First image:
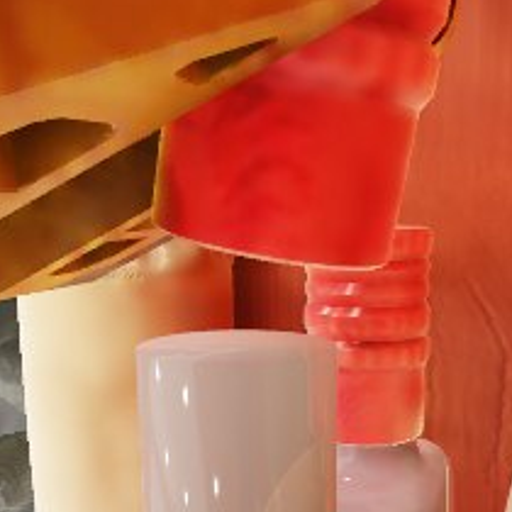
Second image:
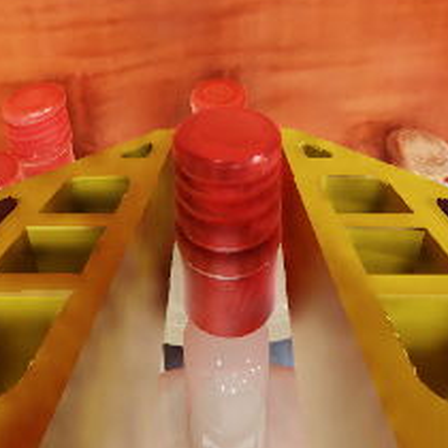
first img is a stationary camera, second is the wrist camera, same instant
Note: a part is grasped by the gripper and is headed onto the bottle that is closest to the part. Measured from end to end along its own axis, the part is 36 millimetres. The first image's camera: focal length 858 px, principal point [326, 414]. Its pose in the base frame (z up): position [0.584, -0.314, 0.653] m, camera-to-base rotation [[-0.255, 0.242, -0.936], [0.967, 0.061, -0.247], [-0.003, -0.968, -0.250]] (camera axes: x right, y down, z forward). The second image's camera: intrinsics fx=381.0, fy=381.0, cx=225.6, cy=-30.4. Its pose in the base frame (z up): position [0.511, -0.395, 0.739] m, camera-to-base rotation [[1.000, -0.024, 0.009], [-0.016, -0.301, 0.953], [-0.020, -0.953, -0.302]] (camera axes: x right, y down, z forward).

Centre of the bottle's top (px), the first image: [237, 344]
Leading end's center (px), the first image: [270, 245]
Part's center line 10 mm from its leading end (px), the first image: [289, 126]
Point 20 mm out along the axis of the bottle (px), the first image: [230, 115]
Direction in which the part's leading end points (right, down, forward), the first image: [-0.18, 0.94, 0.30]
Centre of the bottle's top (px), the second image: [226, 338]
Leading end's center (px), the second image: [229, 289]
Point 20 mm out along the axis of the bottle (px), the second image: [224, 271]
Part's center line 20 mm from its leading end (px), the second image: [228, 204]
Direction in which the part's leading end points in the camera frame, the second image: [0.01, 0.99, 0.12]
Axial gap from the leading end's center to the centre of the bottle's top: 9.1 mm
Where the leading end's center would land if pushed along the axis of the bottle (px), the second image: [229, 317]
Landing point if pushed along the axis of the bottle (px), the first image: [272, 348]

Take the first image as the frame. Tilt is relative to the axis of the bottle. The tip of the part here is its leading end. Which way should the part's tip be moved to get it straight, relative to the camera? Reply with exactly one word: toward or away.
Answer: toward

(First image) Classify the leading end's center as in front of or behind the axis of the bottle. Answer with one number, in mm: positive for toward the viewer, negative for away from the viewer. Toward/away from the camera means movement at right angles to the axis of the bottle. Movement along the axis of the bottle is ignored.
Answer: 2.1

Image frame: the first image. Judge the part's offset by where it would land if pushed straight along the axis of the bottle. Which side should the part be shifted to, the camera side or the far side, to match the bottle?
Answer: The far side, 2.1 mm.

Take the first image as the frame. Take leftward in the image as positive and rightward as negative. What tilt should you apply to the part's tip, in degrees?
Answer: -10.1°
